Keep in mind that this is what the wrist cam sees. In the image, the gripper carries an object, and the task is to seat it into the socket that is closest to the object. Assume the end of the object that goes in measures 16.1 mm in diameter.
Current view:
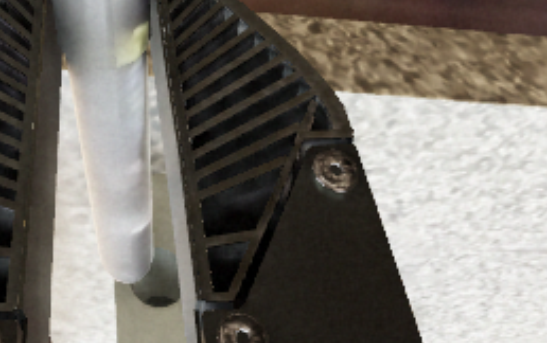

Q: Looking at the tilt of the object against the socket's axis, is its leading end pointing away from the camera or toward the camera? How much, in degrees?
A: away, 4°

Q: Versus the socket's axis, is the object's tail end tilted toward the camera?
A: yes
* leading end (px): (127, 258)
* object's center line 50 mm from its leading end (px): (118, 166)
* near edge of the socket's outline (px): (161, 308)
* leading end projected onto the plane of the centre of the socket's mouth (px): (129, 278)
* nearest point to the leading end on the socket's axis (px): (156, 256)
